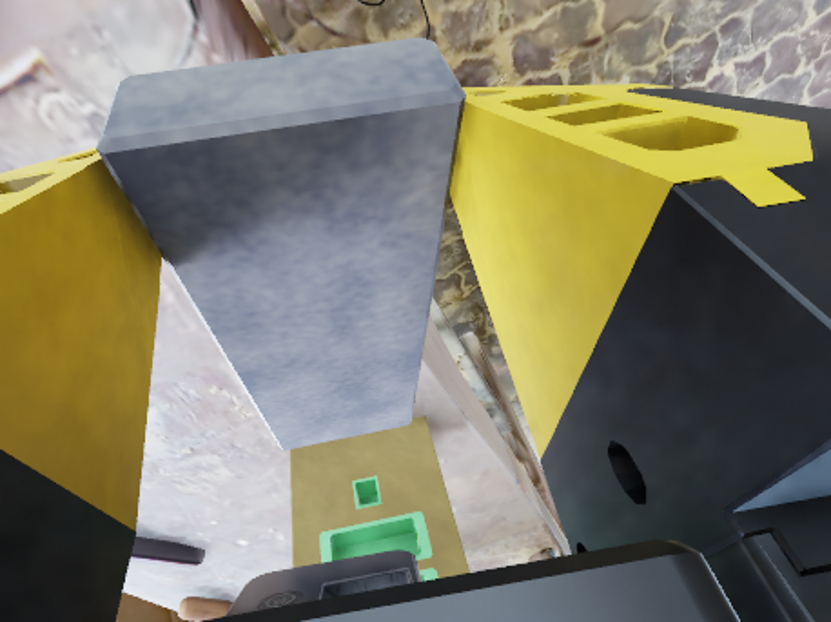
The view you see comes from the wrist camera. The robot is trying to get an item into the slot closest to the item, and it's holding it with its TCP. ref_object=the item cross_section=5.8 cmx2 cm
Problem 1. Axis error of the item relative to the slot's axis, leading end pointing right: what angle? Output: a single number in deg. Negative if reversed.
-1
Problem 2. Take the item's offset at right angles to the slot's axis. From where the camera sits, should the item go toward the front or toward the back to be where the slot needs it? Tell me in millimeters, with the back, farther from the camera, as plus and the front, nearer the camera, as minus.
+7 mm
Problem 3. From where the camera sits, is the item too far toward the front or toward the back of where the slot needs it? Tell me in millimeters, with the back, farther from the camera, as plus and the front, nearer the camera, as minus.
-7 mm
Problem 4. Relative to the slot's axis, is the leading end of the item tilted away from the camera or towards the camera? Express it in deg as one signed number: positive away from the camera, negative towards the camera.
13
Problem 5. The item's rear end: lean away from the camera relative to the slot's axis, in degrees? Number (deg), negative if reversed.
-13
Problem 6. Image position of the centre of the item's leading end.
(343, 414)
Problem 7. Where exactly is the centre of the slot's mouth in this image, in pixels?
(374, 544)
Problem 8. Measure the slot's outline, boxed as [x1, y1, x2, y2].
[329, 517, 421, 573]
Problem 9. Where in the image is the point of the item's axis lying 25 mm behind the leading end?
(340, 394)
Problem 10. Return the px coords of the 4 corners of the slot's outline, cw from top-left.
(329, 535), (413, 517), (421, 554), (333, 573)
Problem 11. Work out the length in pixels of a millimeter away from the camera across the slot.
1.8
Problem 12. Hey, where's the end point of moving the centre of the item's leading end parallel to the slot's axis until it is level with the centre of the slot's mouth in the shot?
(377, 557)
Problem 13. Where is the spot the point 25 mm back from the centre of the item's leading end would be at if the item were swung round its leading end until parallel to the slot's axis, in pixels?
(335, 381)
